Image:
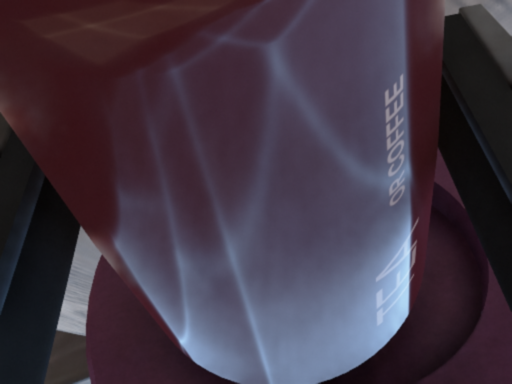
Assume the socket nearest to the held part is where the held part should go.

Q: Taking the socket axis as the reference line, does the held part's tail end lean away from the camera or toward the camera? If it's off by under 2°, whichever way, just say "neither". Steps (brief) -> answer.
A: If it were straight, the held part would be seen about 36° from end-on
It's seen about 24° from end-on
Its tail end leans 36 - 24 = 12° toward the camera, so its leading end points away from the camera
=> toward
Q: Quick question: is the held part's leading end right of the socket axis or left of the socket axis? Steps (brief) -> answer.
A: Leading end at (278, 238), socket at (337, 256)
Gap along the axis ≈ 16.5 mm
Pushed straight in, it lands at (286, 268)
Its miss has a component of 52.8 px left
Scale that way ≈ 3.13 px/mm
Offset = 52.8 / 3.13 = 16.9 mm
=> left
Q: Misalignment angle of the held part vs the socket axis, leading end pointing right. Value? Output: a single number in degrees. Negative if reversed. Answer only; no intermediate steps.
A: -1
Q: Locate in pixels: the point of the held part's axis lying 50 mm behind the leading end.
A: (250, 145)
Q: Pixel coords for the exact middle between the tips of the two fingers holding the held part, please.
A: (241, 61)
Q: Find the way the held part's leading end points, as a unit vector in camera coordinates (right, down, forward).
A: [0.15, 0.47, 0.87]
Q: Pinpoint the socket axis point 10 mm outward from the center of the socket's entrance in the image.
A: (335, 238)
